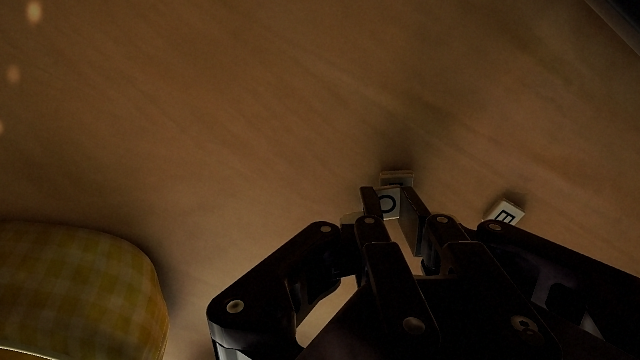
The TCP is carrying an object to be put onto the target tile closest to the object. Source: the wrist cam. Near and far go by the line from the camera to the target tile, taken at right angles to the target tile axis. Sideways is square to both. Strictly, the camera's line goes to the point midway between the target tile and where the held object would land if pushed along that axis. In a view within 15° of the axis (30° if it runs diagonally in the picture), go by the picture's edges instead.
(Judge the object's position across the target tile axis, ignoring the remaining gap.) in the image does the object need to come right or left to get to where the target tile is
right
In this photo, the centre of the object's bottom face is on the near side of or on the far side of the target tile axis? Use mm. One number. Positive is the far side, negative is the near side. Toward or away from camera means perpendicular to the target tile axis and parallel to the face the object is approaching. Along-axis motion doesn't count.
0.2
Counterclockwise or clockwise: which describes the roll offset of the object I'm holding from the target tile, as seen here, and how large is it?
Counterclockwise, 6°.
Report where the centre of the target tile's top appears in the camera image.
(395, 191)
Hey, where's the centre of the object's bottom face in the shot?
(384, 201)
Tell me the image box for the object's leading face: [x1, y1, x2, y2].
[365, 183, 402, 219]
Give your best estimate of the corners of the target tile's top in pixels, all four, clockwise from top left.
(380, 177), (413, 175), (411, 205), (378, 207)
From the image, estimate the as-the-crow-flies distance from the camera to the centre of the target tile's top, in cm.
17.8 cm
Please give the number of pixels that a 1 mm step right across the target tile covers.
1.8
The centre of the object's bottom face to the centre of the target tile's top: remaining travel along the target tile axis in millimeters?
4.3 mm
